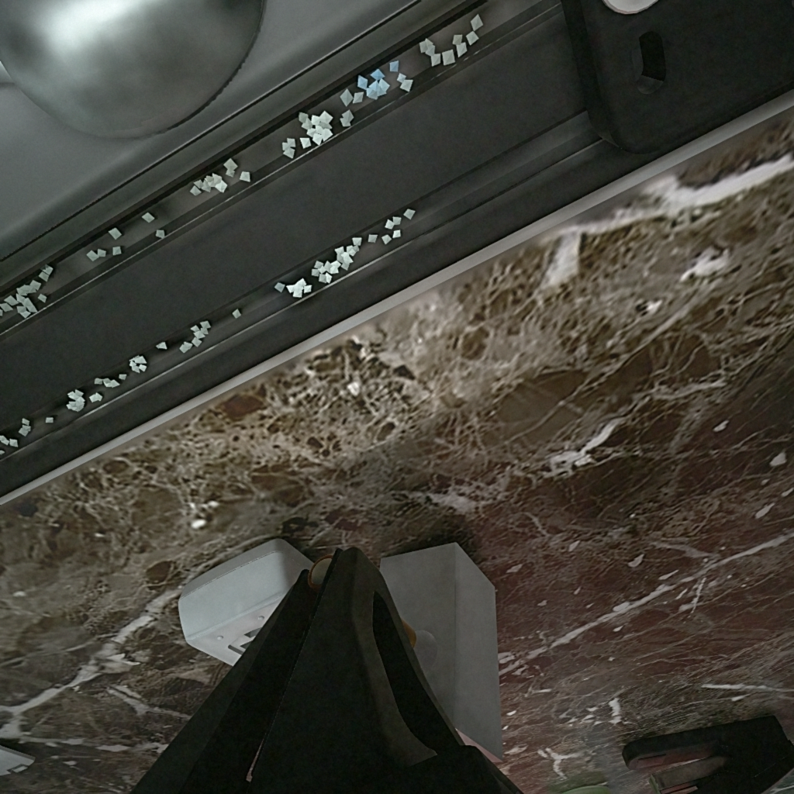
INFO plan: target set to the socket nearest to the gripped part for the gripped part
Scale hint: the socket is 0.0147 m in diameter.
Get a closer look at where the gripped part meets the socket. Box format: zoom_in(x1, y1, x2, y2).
zoom_in(350, 620, 480, 750)
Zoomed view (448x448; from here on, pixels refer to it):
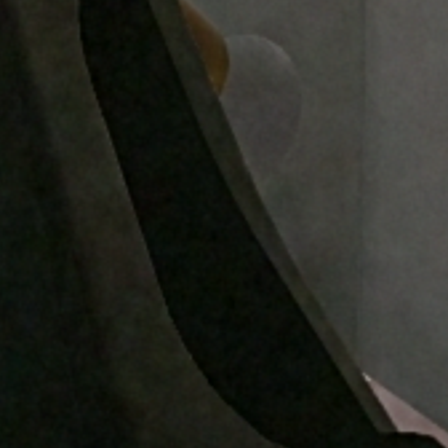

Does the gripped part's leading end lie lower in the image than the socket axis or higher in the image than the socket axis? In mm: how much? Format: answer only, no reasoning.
0.3 mm lower

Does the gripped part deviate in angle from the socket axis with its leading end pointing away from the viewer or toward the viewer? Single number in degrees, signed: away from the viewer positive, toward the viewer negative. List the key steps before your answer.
If it were straight, the gripped part would be seen about 37° from end-on
It's seen about 40° from end-on
Its rear end leans 40 - 37 = 3° away from the viewer, so its leading end points toward the viewer
Final answer: -3

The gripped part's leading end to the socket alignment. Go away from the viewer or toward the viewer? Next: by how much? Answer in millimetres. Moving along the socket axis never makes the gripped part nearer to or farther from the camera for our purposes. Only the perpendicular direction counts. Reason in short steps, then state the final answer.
Leading end at (188, 82), socket at (232, 113)
Gap along the axis ≈ 13.7 mm
Pushed straight in, it lands at (260, 140)
Its miss has a component of 38.7 px toward the viewer
Scale that way ≈ 9.13 px/mm
Offset = 38.7 / 9.13 = 4.2 mm
Final answer: 4.2 mm away

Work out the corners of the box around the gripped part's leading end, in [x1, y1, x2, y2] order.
[141, 27, 237, 139]

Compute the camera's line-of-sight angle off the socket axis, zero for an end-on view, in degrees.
36

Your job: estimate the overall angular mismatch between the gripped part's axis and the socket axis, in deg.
3
